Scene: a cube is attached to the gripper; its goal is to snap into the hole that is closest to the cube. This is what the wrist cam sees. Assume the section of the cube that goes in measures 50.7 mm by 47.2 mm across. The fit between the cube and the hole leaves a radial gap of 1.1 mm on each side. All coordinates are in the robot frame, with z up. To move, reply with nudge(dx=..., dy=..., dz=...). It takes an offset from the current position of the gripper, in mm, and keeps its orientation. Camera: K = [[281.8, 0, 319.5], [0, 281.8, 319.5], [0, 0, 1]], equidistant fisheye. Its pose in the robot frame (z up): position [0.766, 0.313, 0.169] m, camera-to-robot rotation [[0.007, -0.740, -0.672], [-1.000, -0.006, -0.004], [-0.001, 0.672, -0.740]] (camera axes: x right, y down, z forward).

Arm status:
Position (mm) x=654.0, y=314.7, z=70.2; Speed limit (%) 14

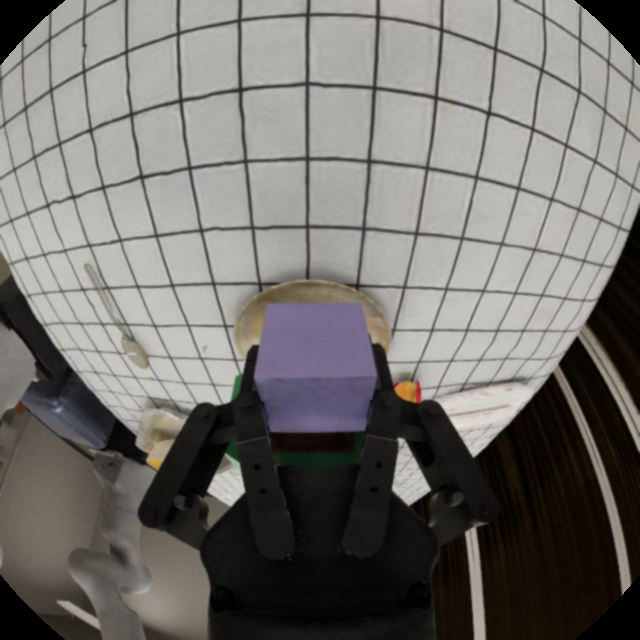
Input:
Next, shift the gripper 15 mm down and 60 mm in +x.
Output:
nudge(dx=60.0, dy=0.0, dz=-15.0)
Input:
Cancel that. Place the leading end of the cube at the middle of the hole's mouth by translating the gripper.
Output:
nudge(dx=-14.3, dy=7.9, dz=2.3)
